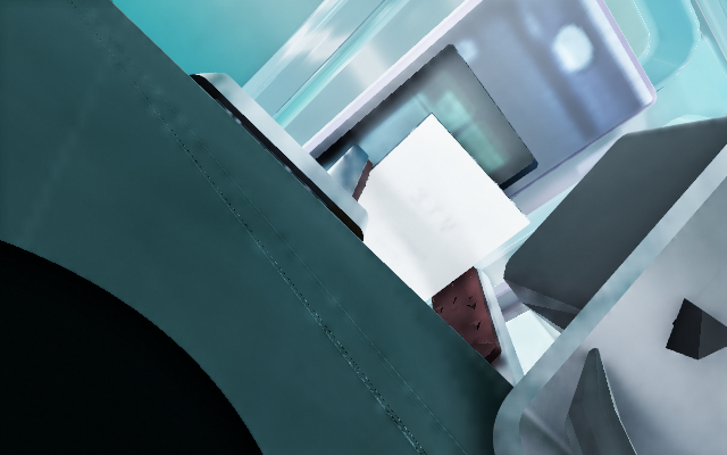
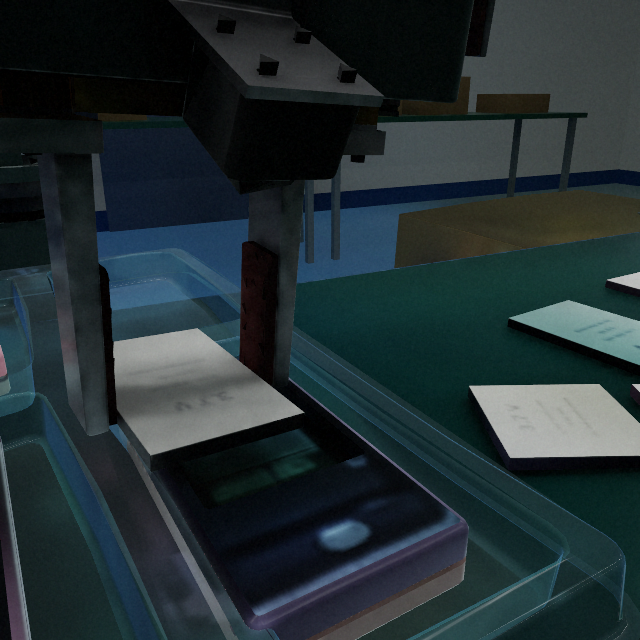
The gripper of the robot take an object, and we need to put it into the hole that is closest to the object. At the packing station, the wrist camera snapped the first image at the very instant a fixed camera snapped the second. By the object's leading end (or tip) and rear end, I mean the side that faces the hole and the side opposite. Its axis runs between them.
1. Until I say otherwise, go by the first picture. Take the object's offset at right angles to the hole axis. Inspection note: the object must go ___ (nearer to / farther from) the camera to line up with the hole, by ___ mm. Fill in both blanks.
Nearer to, 16.8 mm

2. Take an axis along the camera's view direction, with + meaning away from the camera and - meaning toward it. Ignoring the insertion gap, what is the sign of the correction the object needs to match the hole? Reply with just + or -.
-

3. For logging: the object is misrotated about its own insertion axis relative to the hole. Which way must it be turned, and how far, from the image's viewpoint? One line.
clockwise 4 degrees

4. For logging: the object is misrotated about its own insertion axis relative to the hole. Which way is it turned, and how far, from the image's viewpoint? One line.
counterclockwise 4 degrees

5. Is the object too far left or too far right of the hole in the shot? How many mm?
Left, 0.9 mm

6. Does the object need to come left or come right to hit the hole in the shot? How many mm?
Right, 0.9 mm

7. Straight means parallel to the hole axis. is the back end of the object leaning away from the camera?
no

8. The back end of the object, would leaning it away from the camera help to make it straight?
Yes
